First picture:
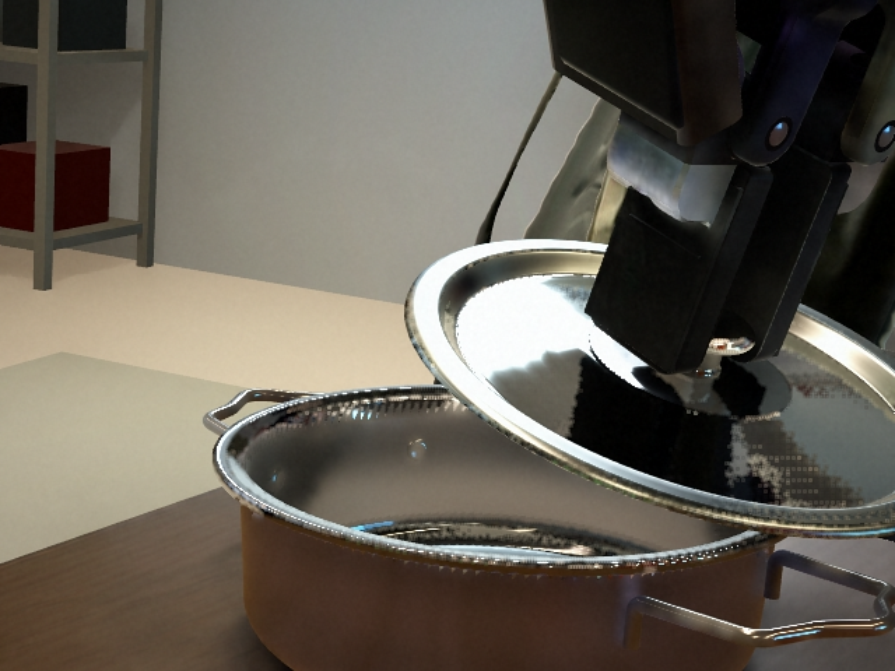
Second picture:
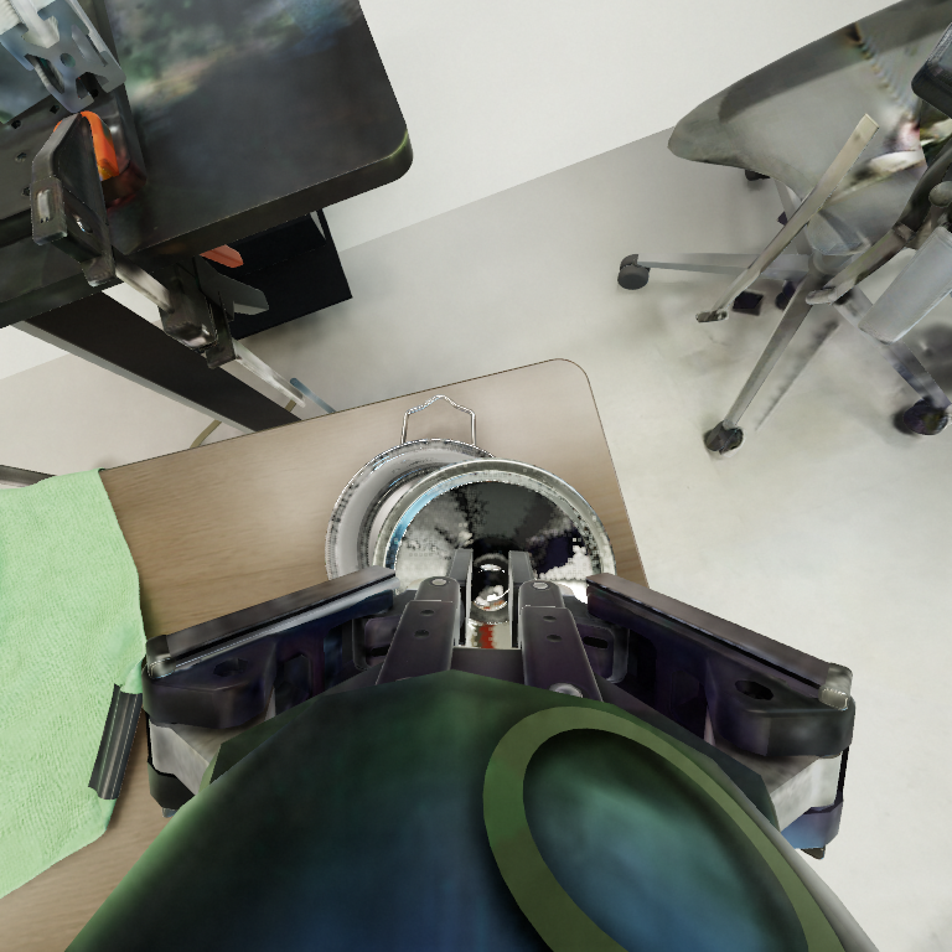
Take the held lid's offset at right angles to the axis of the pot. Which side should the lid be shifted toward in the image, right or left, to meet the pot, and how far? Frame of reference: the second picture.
Left, 27 mm
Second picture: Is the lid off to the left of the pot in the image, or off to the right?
It's off to the right.
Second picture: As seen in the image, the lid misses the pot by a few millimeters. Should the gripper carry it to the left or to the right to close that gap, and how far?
To the left, 27 mm
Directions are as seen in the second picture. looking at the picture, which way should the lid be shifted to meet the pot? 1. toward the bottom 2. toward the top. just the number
2
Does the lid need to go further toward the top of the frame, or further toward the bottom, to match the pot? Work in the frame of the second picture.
Further toward the top
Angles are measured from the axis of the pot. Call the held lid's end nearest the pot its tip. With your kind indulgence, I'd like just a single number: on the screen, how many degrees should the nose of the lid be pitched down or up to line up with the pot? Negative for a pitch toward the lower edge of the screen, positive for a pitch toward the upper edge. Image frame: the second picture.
-16°
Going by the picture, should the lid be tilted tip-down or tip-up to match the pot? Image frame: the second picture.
tip-down
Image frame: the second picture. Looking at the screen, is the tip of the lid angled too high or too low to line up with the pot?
Too high
